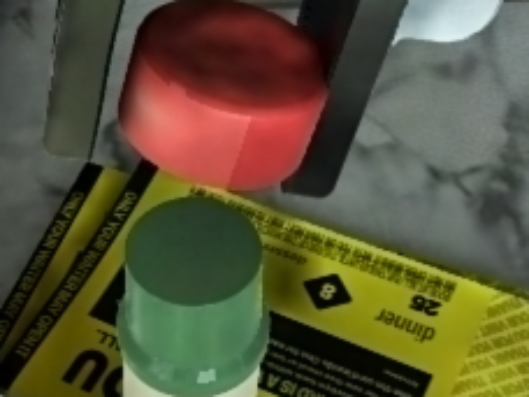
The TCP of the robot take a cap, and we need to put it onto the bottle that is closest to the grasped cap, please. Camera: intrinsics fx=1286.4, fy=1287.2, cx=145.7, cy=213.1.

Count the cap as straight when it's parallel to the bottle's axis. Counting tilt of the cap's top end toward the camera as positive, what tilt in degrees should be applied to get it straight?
8°
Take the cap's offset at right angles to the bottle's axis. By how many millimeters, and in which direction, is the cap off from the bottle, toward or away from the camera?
3 mm away from the camera
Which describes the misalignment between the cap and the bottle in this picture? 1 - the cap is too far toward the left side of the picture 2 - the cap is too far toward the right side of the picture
2
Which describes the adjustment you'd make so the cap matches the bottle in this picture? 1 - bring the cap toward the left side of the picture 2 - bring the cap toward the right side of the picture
1
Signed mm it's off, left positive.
-3 mm
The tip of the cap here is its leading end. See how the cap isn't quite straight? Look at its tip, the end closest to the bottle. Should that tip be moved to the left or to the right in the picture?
Right
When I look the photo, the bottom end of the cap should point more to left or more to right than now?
right
